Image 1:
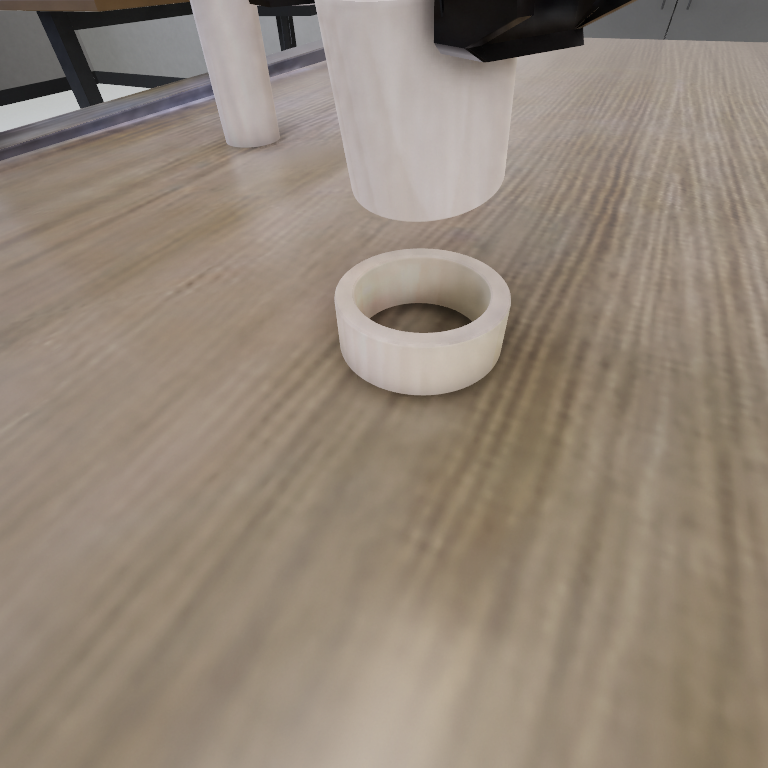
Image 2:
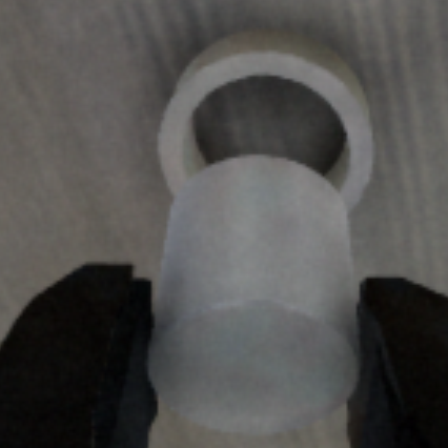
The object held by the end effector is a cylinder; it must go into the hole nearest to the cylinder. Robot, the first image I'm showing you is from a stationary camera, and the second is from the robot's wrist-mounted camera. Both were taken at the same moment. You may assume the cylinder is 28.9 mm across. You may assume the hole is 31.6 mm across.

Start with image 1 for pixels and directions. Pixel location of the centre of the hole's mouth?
[421, 289]
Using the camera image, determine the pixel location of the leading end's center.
[426, 176]
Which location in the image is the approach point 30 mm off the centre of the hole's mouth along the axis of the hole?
[427, 148]
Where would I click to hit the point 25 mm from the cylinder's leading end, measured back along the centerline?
[418, 8]
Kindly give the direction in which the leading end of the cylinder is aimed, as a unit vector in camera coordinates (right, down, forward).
[0.12, 0.57, 0.82]
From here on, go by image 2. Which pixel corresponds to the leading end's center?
[259, 226]
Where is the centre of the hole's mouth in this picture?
[265, 157]
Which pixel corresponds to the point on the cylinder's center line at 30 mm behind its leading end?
[254, 374]
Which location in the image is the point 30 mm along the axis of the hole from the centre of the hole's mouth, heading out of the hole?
[254, 238]
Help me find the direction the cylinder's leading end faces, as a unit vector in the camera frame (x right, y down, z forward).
[-0.02, -0.67, 0.74]
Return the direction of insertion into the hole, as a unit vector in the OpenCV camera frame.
[0.02, -0.51, 0.86]
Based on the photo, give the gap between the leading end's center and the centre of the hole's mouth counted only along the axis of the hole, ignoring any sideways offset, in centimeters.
2.53 cm
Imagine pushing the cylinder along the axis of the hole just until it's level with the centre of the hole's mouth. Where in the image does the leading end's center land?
[267, 159]
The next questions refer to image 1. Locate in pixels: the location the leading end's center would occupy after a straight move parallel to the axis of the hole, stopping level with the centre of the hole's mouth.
[421, 290]
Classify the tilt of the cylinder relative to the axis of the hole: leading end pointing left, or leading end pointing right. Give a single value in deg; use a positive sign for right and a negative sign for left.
5
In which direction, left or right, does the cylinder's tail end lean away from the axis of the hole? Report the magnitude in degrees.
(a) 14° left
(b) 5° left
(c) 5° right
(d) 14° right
b
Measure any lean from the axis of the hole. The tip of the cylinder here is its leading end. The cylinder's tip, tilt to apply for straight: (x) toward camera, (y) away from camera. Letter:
x
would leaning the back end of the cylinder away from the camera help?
yes
